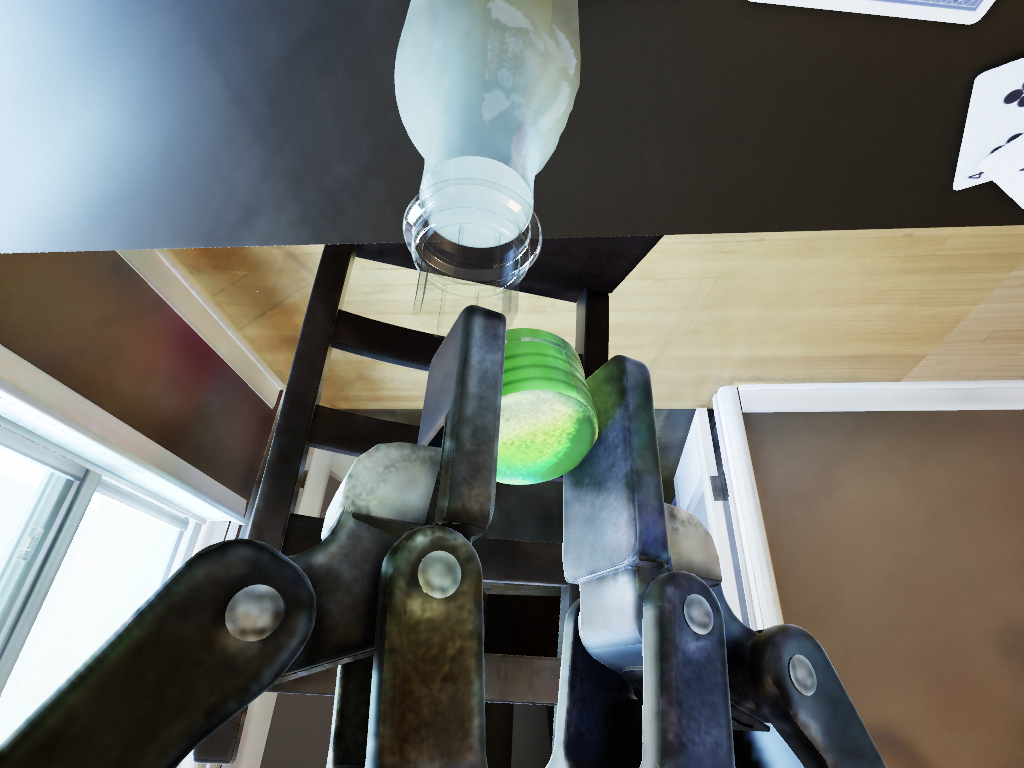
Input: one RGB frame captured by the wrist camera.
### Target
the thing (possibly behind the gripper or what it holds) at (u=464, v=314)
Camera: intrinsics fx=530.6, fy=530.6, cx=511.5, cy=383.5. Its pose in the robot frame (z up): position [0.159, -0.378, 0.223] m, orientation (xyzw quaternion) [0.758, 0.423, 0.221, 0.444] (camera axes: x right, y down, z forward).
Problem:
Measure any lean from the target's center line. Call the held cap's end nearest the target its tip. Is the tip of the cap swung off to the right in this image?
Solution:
No.
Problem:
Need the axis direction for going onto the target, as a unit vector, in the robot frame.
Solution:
[0.00, 0.00, -1.00]
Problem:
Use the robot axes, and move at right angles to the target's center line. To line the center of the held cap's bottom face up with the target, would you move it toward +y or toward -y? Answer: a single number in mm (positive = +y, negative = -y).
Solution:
-3.5
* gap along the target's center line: 7.8 mm
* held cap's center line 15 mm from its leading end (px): (528,433)
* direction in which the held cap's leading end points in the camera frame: [-0.11, -0.67, 0.74]
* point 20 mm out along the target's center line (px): (454,405)
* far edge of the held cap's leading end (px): (515,422)
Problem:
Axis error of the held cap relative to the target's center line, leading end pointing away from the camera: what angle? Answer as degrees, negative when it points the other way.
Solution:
17.8
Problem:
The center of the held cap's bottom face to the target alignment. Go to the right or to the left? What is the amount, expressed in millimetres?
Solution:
left, 11.5 mm
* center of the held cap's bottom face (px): (518,378)
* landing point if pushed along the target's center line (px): (519,346)
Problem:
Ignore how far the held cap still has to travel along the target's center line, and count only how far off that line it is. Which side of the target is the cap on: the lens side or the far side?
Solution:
the far side
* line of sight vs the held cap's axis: 42.2°
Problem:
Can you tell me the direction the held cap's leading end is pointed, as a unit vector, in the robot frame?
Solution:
[0.17, -0.28, -0.94]
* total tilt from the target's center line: 19.2°
